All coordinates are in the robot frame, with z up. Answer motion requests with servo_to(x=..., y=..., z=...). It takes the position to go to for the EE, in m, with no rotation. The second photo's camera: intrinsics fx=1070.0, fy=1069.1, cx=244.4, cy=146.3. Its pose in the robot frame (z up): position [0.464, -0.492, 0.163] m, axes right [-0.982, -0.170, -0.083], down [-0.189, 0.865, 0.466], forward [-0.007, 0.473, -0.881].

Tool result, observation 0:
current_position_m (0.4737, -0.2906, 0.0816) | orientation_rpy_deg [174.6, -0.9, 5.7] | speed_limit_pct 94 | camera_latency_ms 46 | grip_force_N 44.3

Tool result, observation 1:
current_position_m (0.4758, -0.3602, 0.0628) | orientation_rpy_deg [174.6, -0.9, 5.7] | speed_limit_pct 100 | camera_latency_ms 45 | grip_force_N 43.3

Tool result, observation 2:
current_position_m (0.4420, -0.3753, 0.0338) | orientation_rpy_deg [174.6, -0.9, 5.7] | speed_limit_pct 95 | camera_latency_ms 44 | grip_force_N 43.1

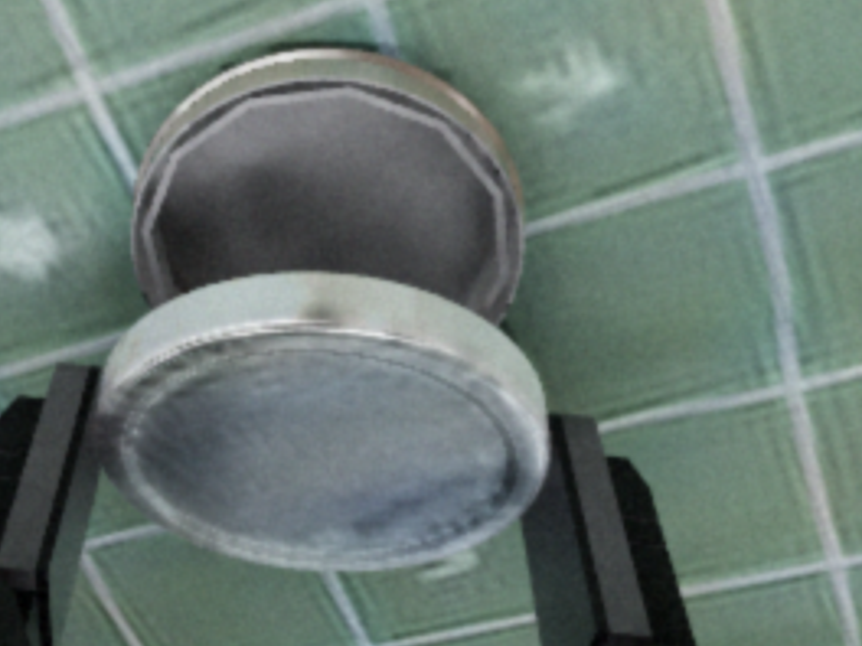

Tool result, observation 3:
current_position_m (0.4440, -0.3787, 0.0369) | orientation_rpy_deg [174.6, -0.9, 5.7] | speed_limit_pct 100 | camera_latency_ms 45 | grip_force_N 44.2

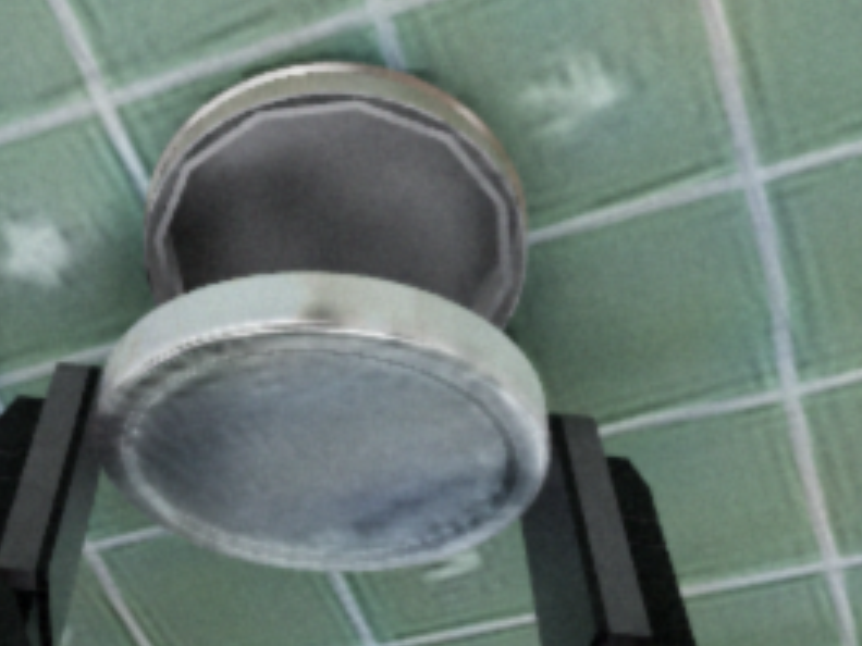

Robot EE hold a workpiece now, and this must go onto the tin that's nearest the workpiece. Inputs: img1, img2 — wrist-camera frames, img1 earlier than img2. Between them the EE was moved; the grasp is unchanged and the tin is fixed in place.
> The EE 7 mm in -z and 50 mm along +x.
servo_to(x=0.4940, y=-0.3787, z=0.0299)
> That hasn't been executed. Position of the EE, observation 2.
(0.4420, -0.3753, 0.0338)
